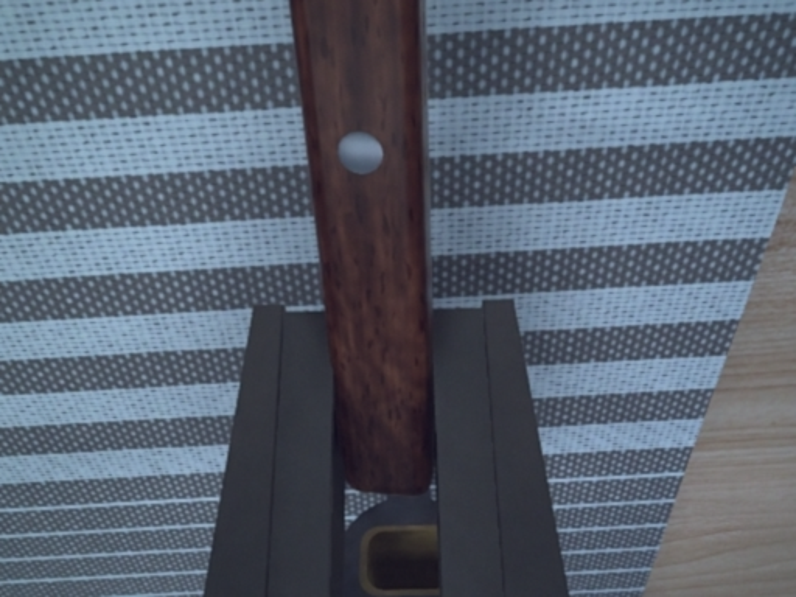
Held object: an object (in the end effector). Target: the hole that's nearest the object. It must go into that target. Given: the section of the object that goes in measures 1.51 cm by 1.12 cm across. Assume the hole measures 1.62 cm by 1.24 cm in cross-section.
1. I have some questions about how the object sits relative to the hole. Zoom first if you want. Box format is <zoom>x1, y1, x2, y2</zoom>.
<zoom>100, 137, 560, 597</zoom>
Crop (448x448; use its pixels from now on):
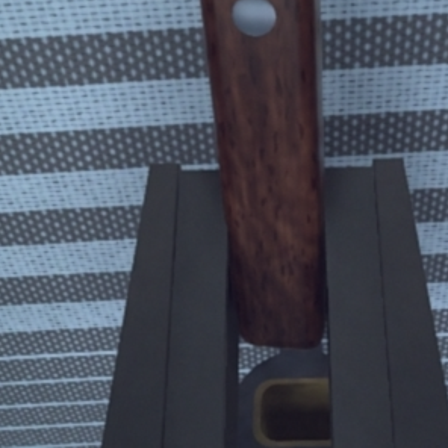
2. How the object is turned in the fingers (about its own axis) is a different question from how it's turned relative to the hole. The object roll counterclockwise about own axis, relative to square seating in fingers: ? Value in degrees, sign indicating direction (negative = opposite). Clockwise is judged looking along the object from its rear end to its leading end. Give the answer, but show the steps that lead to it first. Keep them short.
Across its leading end, its midline runs from (245, 329) to (322, 336)
Square in the fingers, that would run from (244, 333) to (323, 332)
So it's rolled about 8° clockwise
So: -8
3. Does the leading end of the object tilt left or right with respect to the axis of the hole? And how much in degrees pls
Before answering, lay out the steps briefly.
Leading end at (283, 333)
50 mm back along its center line: (267, 85)
If it were straight, that would be at (264, 103)
The difference has a component of 3.9 px right
At about 7.61 px/mm, that's 3.9 / 7.61 = 0.5 mm
Its rear end leans asin(0.5 / 50) = 1° that way, so its leading end points left
So: left, 1°
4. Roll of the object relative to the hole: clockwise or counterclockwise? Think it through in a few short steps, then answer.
Across its leading end, its midline runs from (245, 329) to (322, 336)
Matched to the hole, that would run from (244, 333) to (323, 332)
So it's rolled about 8° clockwise
So: clockwise
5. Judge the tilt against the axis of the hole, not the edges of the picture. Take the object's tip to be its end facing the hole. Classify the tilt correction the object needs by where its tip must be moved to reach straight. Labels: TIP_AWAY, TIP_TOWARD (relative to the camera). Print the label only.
TIP_AWAY
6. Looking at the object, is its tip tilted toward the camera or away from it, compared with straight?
toward
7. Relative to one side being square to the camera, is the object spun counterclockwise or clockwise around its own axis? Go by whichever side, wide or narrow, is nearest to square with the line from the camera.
clockwise
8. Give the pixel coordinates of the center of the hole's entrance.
(301, 411)
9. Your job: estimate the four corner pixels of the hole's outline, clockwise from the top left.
(261, 384), (340, 382), (344, 440), (259, 441)
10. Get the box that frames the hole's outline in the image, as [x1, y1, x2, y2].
[259, 382, 344, 441]
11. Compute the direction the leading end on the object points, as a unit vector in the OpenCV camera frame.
[0.04, 0.81, 0.59]
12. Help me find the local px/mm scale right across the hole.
5.0
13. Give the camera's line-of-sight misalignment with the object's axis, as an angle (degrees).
40°
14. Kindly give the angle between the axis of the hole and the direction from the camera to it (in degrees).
30°
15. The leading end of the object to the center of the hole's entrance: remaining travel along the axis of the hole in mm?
26.1 mm
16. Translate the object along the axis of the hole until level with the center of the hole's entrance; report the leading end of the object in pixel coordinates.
(290, 410)
